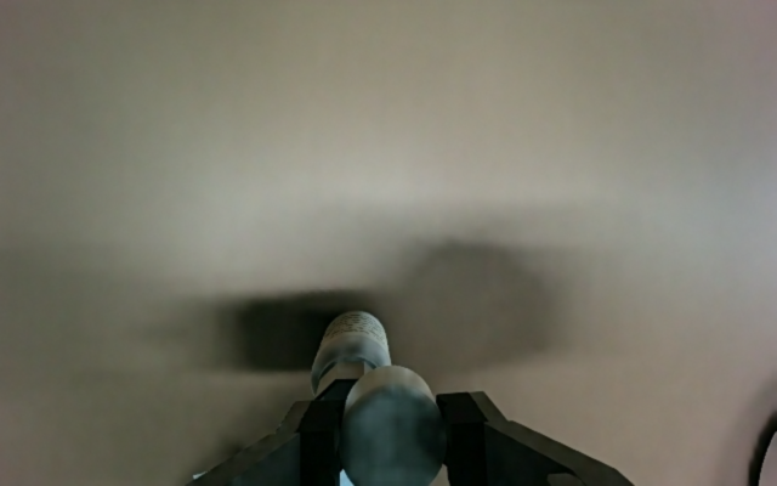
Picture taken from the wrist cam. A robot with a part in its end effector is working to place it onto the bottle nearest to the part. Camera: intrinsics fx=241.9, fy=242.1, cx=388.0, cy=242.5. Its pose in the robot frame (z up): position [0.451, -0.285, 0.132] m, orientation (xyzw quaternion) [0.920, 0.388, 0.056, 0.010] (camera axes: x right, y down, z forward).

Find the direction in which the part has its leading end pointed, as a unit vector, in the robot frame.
[0.13, -0.08, -0.99]
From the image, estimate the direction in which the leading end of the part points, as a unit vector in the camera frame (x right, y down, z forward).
[-0.06, 0.09, 0.99]
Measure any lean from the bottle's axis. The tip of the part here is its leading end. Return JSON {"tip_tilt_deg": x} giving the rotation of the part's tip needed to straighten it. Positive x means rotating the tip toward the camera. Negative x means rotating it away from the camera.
{"tip_tilt_deg": 9}
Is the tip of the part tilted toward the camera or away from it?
away
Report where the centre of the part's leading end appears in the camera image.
[390, 412]
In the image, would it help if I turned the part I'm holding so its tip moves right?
No
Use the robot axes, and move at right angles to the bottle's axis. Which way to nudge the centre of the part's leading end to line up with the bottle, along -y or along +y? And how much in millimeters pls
-y, 10.4 mm
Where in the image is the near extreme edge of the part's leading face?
[388, 364]
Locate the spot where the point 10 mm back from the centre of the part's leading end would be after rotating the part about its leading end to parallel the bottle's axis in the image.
[393, 438]
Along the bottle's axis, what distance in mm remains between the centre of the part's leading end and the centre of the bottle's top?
2.9 mm
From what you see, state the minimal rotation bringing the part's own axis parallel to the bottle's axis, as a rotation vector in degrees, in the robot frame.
[5, 8, 0]
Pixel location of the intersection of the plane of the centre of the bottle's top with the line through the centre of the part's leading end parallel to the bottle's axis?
[389, 405]
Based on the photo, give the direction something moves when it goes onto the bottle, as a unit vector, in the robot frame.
[0.00, 0.00, -1.00]
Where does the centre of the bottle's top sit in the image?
[349, 411]
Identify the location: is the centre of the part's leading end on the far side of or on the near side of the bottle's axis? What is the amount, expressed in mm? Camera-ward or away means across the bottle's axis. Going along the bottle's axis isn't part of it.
near side, 0.8 mm
